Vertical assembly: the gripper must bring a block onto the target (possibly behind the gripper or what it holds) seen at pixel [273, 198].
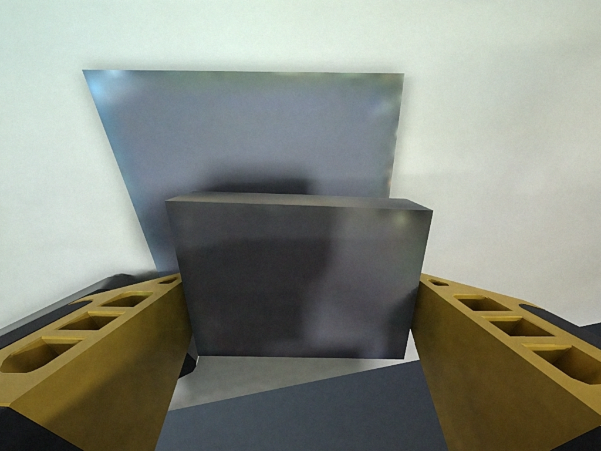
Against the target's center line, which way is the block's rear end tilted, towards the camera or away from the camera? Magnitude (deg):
6 degrees towards
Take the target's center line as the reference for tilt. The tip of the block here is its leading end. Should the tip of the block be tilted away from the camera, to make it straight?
No
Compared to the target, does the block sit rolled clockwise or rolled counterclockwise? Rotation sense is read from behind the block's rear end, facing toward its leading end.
Clockwise
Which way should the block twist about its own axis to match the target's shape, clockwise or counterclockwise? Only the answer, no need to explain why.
Counterclockwise
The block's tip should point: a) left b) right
a
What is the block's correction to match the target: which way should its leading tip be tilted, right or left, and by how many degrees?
Left, 9 degrees
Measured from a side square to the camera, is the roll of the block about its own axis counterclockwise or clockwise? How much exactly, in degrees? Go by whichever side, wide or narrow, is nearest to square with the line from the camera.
0 degrees
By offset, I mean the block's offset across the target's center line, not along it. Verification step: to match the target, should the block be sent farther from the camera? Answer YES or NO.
NO
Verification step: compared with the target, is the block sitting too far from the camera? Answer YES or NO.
YES
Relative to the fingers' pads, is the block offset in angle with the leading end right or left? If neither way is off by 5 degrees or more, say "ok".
ok
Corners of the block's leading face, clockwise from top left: [193, 191], [409, 194], [386, 325], [212, 322]
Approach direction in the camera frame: [-0.18, -0.38, 0.91]
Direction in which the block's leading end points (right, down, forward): [0.01, -0.32, 0.95]
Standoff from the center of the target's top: 11.8 mm
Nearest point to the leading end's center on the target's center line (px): [274, 206]
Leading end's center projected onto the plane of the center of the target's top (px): [296, 252]
